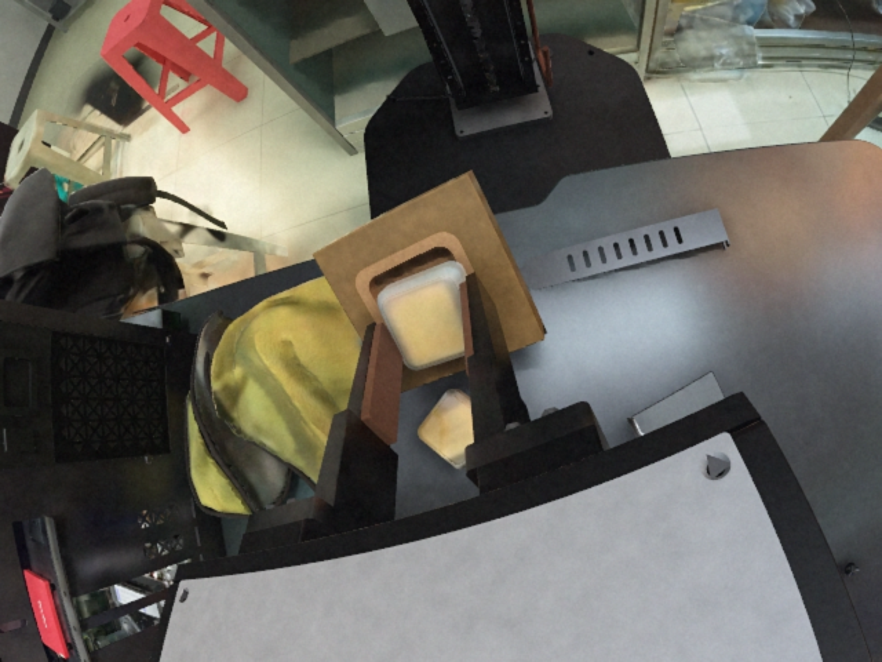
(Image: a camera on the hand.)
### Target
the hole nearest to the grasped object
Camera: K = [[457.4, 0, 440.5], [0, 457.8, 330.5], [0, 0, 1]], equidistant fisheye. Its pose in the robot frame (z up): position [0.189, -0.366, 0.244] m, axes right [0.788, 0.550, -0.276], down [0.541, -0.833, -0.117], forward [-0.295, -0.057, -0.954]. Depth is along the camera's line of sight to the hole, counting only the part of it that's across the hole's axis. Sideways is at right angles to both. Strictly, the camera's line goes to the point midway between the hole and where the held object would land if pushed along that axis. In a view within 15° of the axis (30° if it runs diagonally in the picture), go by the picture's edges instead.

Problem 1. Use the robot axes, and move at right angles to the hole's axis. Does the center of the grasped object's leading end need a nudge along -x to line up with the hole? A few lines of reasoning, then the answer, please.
Move right ≈ -5.0 mm, along [0.93, 0.16, -0.34]
Move to the far side ≈ 0.6 mm, along [0.01, -0.91, -0.41]
x: -5.0 × 0.93 + 0.6 × 0.01 = -4.6 mm
Answer: yes

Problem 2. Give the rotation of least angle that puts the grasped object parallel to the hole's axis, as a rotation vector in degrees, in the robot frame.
[3, 3, 0]

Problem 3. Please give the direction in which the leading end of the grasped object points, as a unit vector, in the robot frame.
[-0.33, 0.32, -0.88]

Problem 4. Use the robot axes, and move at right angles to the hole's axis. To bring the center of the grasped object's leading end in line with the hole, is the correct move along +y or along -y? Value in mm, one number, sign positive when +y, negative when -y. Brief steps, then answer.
Move right ≈ -5.0 mm, along [0.93, 0.16, -0.34]
Move to the far side ≈ 0.6 mm, along [0.01, -0.91, -0.41]
y: -5.0 × 0.16 + 0.6 × -0.91 = -1.3 mm
Answer: -1.3

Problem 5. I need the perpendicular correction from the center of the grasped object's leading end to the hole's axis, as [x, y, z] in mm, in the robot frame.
[-4.6, -1.3, 1.5]

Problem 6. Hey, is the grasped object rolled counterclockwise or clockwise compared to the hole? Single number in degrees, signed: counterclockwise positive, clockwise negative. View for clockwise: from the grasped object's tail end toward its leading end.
-4

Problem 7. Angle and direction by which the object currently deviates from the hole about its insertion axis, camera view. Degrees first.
4° clockwise

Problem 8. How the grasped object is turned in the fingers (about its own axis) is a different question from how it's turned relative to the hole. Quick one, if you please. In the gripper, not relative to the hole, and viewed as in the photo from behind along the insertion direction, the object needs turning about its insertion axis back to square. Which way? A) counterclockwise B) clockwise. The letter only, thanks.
A

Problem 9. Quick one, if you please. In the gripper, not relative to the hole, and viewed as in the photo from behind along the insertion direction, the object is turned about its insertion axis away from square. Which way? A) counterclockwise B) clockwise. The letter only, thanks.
B

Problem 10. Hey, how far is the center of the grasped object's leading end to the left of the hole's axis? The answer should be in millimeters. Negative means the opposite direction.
-5.0

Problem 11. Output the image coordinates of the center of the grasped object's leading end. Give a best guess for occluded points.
[435, 312]

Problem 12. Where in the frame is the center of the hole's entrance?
[425, 303]

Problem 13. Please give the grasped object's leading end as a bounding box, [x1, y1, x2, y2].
[379, 256, 492, 363]

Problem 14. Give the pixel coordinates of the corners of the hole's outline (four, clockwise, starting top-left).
[363, 281], [446, 241], [488, 326], [407, 358]

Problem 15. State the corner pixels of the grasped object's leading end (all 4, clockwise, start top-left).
[379, 287], [459, 256], [492, 338], [414, 363]

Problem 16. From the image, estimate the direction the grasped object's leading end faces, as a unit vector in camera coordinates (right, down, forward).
[0.16, -0.35, 0.92]

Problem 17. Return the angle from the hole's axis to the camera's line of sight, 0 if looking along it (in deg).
24

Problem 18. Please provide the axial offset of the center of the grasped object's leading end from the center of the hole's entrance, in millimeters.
5.4

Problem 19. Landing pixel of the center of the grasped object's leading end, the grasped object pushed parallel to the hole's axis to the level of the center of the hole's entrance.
[437, 307]

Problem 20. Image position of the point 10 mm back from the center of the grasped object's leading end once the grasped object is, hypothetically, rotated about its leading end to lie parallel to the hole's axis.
[431, 323]
